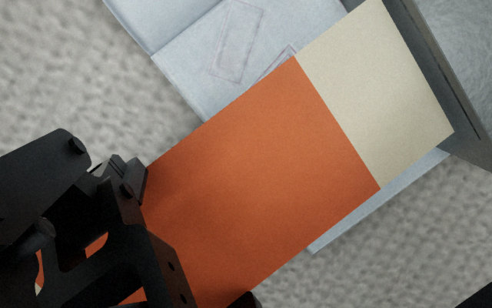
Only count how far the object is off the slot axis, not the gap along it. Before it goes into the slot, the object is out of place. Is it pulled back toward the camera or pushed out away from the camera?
Pushed out

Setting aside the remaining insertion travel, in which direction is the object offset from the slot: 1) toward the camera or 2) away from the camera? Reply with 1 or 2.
2

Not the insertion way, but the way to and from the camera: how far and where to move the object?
3 mm closer to the camera

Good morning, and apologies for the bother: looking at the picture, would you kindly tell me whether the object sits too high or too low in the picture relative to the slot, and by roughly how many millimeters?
Too high, by 8 mm

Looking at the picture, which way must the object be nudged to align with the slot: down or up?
Down

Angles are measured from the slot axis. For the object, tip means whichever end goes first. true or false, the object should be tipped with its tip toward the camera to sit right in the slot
true
